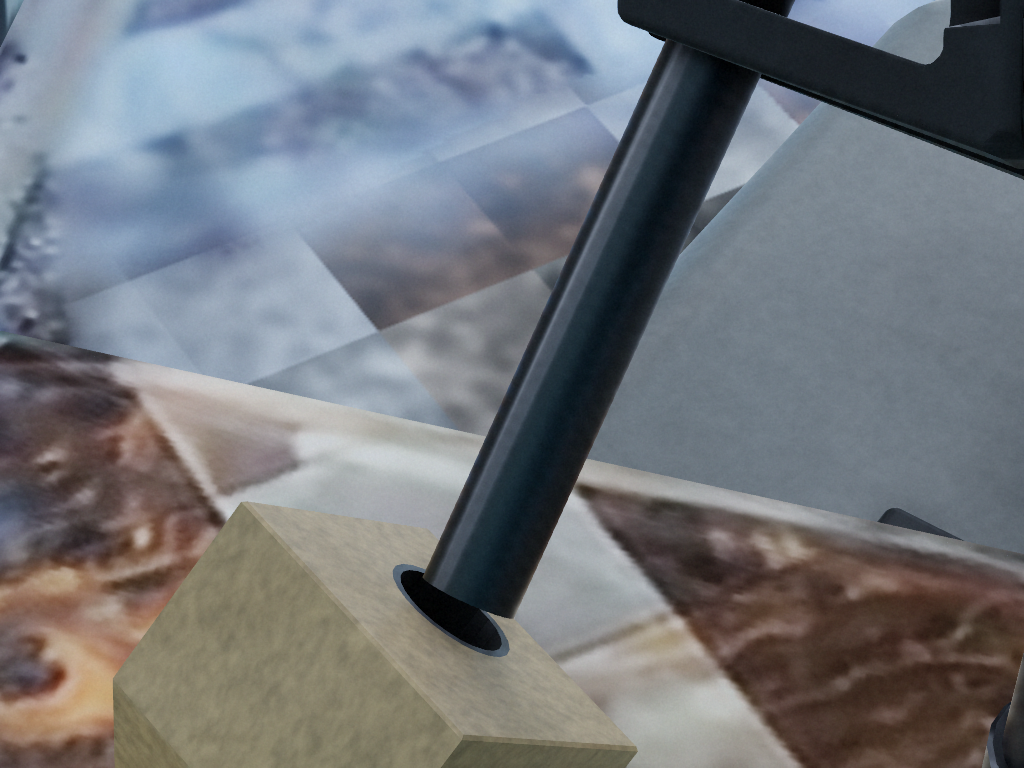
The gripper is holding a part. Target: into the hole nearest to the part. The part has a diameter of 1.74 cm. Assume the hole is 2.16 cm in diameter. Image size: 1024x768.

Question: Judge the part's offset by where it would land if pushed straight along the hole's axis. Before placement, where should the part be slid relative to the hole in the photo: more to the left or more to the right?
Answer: It should be slid more to the left.
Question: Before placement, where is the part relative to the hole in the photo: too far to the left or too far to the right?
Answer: It's too far to the right.
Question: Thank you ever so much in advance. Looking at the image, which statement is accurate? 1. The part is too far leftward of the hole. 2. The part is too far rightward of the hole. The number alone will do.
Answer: 2
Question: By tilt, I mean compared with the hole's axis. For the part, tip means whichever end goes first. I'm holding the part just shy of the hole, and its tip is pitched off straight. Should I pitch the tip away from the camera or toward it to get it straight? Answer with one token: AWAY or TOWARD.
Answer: AWAY
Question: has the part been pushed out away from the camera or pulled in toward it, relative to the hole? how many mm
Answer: pulled in toward the camera, 4.3 mm
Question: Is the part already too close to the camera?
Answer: Yes
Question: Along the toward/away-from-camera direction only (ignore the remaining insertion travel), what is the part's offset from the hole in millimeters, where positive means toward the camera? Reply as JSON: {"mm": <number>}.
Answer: {"mm": 4.3}
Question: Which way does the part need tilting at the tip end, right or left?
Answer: Left
